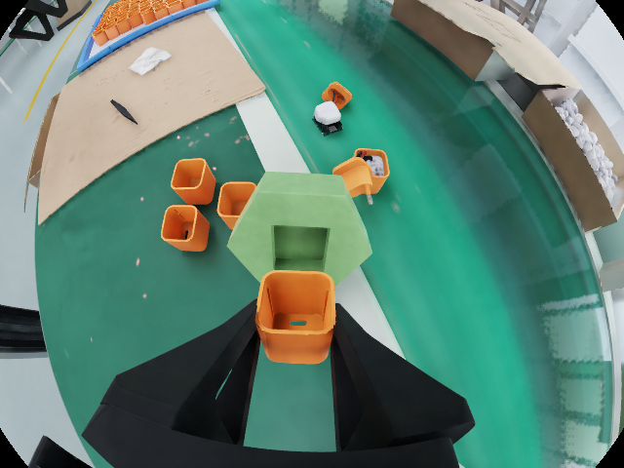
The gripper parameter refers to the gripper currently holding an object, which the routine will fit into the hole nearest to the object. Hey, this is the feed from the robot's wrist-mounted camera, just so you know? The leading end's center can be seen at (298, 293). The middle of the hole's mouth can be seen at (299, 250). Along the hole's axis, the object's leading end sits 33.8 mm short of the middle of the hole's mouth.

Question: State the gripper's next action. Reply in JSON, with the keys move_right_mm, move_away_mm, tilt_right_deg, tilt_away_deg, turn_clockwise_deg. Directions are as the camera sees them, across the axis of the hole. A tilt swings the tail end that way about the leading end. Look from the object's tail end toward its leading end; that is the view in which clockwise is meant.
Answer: {"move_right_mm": -0.6, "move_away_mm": 1.8, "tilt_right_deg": 1, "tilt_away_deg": -2, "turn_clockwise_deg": 2}

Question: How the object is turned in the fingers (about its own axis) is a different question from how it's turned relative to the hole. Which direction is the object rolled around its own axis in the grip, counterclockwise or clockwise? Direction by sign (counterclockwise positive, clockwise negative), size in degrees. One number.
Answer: 2
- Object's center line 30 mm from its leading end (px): (295, 347)
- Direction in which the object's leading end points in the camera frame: [0.01, -0.64, 0.77]
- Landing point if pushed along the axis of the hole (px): (300, 248)
